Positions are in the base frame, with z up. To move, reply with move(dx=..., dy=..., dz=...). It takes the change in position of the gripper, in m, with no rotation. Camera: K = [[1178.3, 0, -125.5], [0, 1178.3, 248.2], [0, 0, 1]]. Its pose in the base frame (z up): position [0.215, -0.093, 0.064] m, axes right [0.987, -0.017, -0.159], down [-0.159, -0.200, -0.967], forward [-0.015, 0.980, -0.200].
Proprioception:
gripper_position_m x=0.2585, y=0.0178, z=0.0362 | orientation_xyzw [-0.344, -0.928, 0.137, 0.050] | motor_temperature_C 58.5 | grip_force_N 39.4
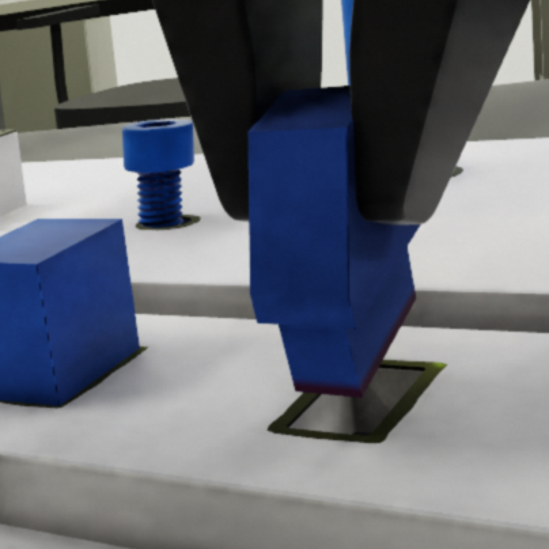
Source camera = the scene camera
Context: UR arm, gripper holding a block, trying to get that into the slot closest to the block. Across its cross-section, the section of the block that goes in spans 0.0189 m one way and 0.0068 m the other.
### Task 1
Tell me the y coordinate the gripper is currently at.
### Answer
0.0178 m

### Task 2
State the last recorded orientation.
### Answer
[-0.344, -0.928, 0.137, 0.050]

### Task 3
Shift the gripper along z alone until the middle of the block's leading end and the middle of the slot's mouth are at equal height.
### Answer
move(dx=0.0000, dy=0.0000, dz=-0.0074)

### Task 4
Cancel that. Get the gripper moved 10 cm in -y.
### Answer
move(dx=0.0000, dy=-0.1000, dz=0.0000)
